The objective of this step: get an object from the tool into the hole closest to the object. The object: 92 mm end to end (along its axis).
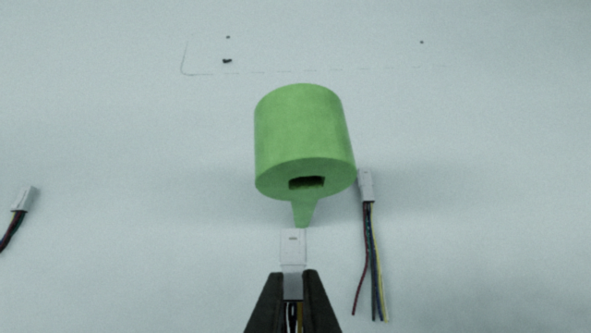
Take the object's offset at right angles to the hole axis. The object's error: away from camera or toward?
Away from the camera.
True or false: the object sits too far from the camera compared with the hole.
True
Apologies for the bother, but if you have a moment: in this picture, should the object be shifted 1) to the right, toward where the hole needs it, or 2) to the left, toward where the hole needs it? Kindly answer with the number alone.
1
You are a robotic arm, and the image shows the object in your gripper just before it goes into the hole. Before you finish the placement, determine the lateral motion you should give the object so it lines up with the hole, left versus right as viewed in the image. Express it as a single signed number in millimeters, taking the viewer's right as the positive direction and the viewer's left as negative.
+7.9 mm
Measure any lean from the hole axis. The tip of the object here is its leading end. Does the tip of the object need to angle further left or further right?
Further left
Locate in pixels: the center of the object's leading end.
(293, 230)
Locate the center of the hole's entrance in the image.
(306, 182)
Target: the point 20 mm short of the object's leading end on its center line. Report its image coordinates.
(291, 281)
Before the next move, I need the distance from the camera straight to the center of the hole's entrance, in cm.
11.8 cm
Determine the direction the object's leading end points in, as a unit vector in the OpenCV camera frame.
[0.04, -0.88, 0.48]
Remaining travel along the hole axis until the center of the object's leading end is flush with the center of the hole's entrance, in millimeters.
20.1 mm
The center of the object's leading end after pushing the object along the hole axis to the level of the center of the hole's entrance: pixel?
(289, 186)
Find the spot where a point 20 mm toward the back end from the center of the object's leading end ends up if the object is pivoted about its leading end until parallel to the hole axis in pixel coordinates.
(297, 281)
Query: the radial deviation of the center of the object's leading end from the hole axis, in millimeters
8.2
